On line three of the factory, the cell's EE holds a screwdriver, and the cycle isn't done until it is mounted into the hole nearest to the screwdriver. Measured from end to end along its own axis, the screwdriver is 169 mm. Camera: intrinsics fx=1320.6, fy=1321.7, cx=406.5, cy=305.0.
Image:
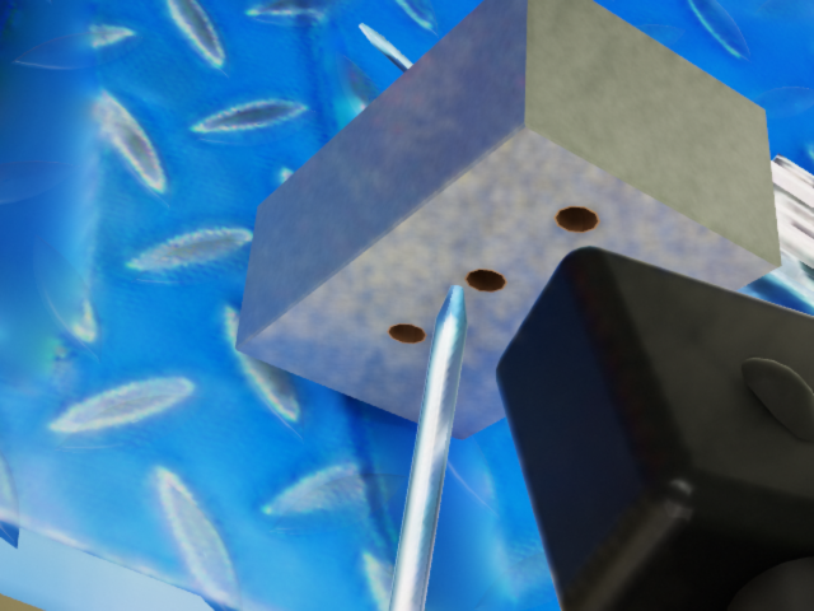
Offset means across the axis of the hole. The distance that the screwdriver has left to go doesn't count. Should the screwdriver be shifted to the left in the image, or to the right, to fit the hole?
It should be shifted to the right.
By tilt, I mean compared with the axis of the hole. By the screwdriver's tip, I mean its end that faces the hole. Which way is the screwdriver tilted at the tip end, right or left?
Right
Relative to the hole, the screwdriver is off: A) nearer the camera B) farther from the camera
A
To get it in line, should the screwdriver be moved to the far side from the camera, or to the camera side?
To the far side from the camera, 5 mm.
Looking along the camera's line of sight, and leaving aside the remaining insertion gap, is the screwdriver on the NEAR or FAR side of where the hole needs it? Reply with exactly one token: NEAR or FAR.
NEAR
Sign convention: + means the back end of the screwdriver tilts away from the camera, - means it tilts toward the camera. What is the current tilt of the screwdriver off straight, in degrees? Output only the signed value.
+16
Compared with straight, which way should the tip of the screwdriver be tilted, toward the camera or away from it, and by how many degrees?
Away from the camera, 16°
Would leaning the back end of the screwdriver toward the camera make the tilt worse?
No
